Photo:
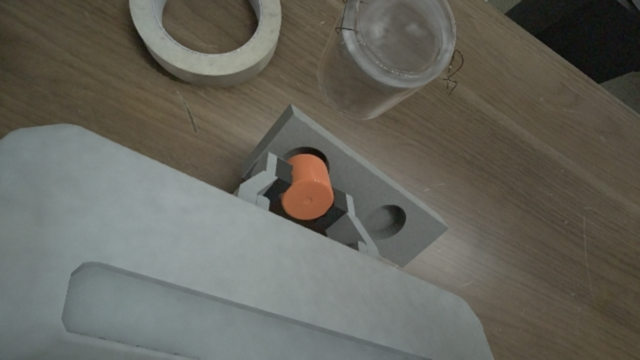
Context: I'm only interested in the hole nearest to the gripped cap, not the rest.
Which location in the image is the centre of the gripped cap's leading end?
(303, 174)

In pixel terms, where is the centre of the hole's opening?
(303, 170)

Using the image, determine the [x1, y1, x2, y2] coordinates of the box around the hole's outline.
[276, 146, 329, 193]

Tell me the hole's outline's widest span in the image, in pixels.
54

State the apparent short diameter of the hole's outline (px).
45

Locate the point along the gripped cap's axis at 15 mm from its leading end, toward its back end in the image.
(306, 190)

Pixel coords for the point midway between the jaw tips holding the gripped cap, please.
(303, 180)

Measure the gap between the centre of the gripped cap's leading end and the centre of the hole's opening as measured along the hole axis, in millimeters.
4.1

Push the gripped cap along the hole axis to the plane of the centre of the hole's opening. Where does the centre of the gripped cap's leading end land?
(302, 170)

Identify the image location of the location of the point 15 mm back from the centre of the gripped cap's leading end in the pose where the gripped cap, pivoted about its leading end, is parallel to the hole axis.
(308, 188)

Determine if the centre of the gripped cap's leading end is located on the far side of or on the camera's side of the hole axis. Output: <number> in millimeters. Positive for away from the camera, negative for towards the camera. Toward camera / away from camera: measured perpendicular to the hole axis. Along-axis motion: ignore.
-0.2

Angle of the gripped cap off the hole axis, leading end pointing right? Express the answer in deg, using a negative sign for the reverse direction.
4

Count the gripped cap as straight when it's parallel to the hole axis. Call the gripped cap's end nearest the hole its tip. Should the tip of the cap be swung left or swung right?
It should be swung left.

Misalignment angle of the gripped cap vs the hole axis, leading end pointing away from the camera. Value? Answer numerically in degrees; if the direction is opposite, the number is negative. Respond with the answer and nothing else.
-2

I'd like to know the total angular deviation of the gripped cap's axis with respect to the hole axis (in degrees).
4
